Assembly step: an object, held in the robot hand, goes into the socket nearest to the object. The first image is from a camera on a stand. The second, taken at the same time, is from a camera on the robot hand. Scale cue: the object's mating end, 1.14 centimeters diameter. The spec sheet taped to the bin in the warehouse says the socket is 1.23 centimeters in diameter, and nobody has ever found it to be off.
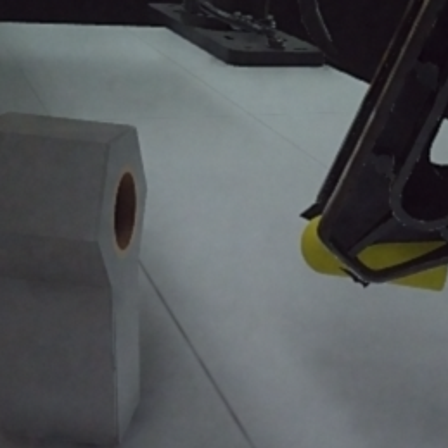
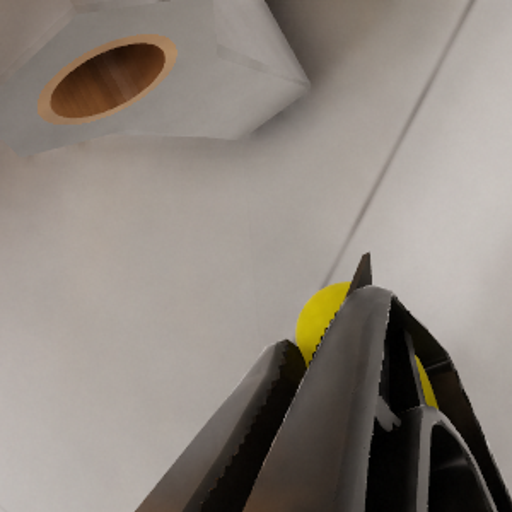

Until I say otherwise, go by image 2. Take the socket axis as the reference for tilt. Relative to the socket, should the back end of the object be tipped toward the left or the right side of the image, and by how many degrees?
Toward the right side, 6 degrees

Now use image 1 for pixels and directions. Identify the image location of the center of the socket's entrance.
[125, 211]

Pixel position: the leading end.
[300, 242]

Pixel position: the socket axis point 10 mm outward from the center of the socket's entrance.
[189, 218]

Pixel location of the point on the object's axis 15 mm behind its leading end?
[388, 249]

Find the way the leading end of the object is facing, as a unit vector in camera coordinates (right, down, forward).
[-0.99, -0.09, 0.08]

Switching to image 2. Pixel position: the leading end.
[328, 286]

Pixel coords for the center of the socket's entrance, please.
[109, 82]

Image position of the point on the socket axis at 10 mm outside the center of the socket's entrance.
[158, 171]

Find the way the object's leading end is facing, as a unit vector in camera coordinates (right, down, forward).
[-0.39, -0.92, 0.03]

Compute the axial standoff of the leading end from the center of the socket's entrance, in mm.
27.8

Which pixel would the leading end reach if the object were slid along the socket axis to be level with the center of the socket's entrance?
[193, 41]

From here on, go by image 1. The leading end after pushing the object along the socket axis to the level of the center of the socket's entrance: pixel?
[139, 224]

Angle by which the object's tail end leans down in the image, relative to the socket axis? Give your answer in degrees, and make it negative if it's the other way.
-1
